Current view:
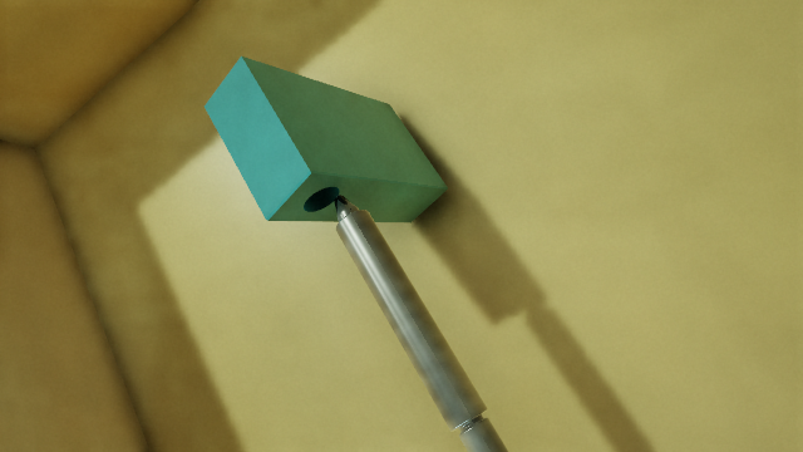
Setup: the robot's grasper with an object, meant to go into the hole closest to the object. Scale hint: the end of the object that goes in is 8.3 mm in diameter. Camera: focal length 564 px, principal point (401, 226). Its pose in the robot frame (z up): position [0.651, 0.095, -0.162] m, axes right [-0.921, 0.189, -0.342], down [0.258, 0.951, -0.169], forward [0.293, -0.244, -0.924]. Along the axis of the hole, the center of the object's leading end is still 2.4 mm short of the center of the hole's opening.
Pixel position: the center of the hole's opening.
(321, 199)
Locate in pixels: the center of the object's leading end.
(337, 196)
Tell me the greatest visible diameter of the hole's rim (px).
40 px
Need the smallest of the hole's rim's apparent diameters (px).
18 px
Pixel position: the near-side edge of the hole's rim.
(316, 191)
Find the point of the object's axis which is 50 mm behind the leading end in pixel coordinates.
(455, 395)
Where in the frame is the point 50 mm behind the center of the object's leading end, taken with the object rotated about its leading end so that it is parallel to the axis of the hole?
(458, 394)
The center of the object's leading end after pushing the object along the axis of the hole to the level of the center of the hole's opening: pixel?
(332, 188)
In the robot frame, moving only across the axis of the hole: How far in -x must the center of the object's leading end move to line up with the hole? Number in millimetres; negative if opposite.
-3.7
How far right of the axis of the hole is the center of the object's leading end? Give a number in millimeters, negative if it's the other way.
3.5
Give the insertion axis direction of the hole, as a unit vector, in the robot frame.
[0.36, -0.93, 0.00]
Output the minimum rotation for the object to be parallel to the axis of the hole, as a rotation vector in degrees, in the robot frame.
[-1, -1, 0]
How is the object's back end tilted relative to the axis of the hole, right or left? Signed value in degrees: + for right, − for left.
-1
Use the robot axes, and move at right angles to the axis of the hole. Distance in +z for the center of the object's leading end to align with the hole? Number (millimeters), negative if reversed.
-1.1
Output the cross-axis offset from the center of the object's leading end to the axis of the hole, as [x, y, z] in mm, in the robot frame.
[3.7, 1.4, -1.1]
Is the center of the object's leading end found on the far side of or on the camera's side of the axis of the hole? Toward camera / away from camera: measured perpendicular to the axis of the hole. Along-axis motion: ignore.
camera's side
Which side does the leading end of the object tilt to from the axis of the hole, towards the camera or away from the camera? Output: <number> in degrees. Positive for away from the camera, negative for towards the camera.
1
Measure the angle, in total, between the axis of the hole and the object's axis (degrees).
1°
